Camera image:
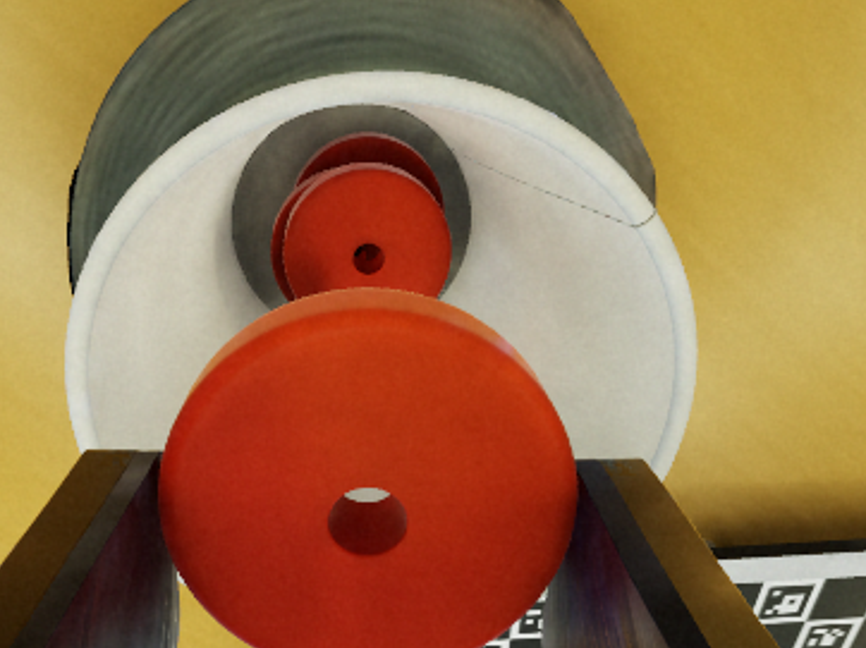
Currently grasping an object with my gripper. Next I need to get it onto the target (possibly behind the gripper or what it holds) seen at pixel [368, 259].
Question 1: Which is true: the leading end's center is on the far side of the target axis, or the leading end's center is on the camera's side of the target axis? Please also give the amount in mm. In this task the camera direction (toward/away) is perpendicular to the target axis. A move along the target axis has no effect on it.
12 mm to the camera's side
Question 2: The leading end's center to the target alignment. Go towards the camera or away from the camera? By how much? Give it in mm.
12 mm away
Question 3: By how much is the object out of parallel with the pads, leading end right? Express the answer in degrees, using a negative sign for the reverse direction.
0
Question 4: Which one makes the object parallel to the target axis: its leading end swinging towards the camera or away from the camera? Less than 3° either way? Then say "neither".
Towards
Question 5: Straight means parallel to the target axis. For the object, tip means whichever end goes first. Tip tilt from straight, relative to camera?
5° away from the camera.
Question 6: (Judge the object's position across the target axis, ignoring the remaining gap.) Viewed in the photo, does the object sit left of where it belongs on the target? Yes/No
Yes
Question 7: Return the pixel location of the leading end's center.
[366, 470]
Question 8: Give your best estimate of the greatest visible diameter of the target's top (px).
169
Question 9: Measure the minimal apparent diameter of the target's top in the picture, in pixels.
163
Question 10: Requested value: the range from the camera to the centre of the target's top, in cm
17.7 cm
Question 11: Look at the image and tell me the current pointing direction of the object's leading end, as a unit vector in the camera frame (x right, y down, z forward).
[0.00, -0.45, 0.89]
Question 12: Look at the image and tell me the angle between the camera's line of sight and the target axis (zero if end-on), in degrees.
18
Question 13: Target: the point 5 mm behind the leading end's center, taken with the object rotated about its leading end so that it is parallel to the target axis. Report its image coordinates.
[370, 499]
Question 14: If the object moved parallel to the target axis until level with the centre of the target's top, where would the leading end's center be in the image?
[334, 207]
